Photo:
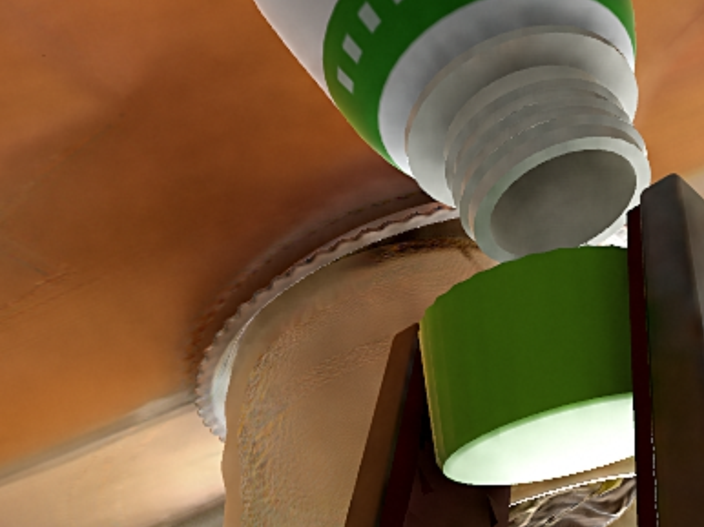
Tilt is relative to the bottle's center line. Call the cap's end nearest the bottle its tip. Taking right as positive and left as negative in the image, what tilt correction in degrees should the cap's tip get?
-11°
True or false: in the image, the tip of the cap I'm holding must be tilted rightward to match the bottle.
False
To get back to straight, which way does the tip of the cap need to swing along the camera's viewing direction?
Away from the camera
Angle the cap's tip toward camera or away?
away
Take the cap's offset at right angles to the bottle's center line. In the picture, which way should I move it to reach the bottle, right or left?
right
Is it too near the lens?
No
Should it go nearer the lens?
Yes
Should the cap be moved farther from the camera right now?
No
